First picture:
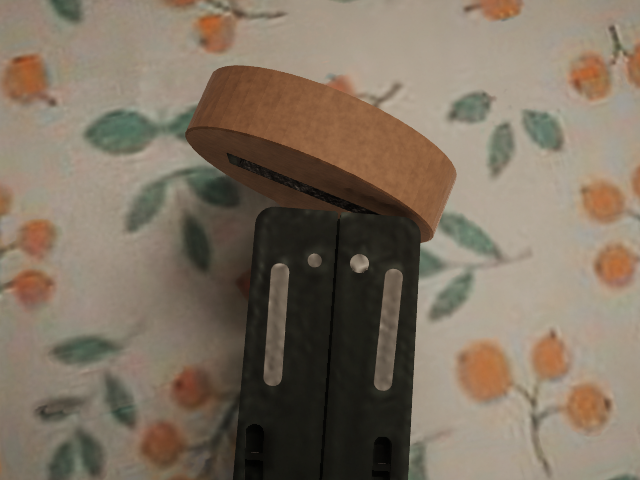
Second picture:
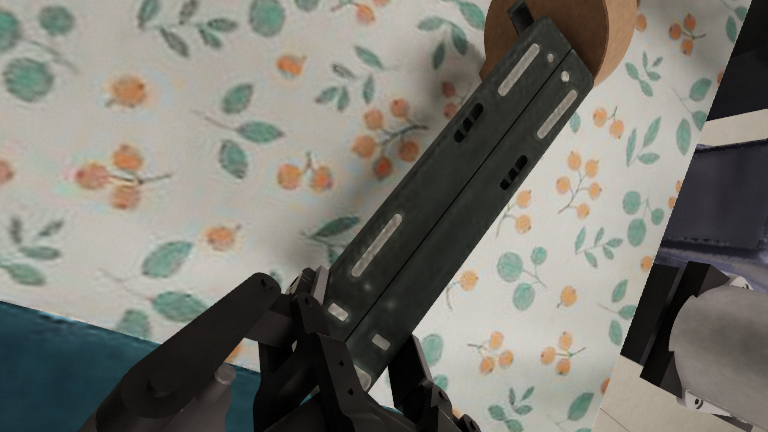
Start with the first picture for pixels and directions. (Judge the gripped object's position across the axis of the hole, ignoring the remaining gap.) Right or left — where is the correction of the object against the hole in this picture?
Left

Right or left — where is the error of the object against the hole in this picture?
Right

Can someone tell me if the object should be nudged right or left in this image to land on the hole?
It should be nudged left.

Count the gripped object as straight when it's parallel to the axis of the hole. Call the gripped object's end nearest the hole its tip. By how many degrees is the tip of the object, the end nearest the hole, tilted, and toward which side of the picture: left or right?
18° to the left

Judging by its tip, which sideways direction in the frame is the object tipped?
Left

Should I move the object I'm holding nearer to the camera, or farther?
I should move it farther.

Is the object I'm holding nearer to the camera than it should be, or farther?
It's nearer than it should be.

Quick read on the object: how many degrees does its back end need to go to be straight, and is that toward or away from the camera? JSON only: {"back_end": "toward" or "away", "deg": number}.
{"back_end": "away", "deg": 3}

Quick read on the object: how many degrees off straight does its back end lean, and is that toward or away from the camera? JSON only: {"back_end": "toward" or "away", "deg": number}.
{"back_end": "toward", "deg": 3}

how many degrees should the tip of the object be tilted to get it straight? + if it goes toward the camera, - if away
+3°
